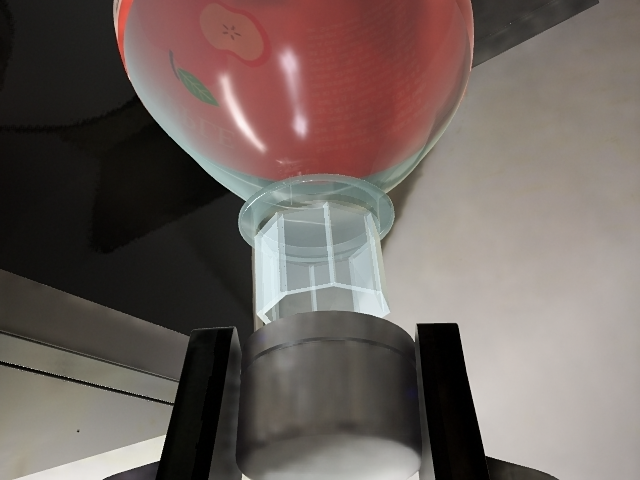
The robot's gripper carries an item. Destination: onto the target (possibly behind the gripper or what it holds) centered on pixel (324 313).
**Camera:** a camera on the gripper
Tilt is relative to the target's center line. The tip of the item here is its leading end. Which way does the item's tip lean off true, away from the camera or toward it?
Away
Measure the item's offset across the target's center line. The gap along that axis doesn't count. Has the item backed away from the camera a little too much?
No
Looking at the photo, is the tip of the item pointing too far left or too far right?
It's pointing too far right.
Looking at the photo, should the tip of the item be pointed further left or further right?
It should be pointed further left.
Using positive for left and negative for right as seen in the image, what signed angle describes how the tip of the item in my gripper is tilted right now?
-3°
